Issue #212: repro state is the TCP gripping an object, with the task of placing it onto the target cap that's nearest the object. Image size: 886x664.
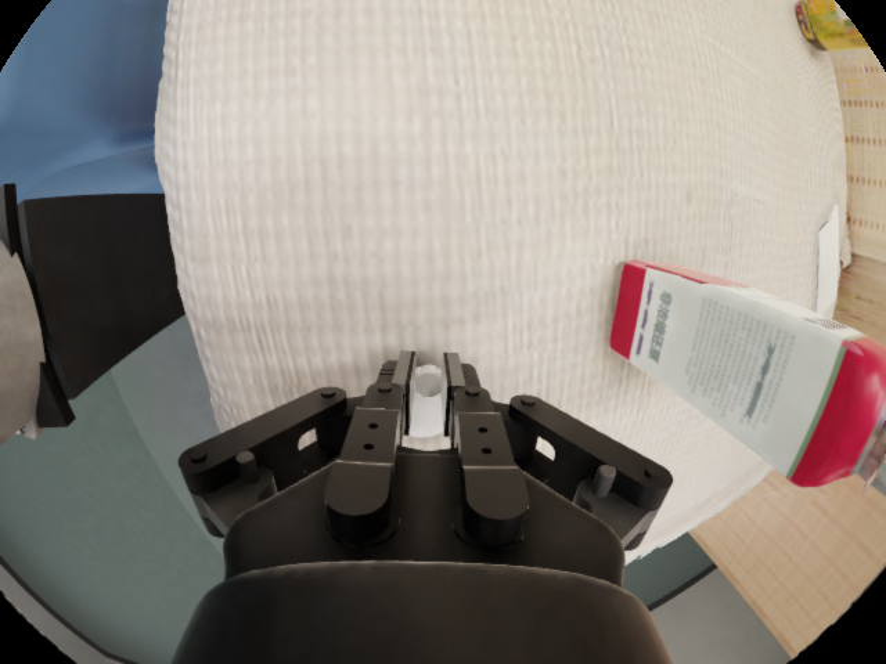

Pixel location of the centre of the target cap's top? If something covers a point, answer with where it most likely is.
(425, 409)

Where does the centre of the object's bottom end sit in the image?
(428, 378)

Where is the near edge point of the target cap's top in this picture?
(415, 379)

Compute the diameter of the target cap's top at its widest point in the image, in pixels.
72 px

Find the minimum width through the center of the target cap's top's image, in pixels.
59 px

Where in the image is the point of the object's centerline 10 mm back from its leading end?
(428, 385)

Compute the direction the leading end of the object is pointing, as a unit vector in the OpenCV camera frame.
[-0.02, -0.17, 0.99]

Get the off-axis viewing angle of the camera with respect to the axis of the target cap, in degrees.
33°

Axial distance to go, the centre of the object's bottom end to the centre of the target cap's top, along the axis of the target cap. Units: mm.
4.7 mm

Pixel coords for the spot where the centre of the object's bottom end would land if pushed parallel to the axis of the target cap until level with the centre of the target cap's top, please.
(427, 374)

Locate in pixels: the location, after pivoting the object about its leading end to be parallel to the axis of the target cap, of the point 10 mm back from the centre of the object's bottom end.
(432, 388)

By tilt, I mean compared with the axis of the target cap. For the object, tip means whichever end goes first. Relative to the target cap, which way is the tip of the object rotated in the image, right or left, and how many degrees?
Right, 7 degrees

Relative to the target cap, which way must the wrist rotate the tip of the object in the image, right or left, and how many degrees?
Left, 7 degrees

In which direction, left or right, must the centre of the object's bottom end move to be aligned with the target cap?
left

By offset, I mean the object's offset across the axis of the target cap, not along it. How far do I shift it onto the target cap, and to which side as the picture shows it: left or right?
6.1 mm to the left

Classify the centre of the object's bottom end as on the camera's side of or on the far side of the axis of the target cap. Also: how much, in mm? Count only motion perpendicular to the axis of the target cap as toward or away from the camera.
camera's side, 19.5 mm

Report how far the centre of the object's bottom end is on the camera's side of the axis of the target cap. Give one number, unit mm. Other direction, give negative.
+19.5

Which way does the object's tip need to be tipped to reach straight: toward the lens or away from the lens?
Toward the lens, by 12°.

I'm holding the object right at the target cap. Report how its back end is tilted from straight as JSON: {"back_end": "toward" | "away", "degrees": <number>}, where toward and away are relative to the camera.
{"back_end": "toward", "degrees": 12}
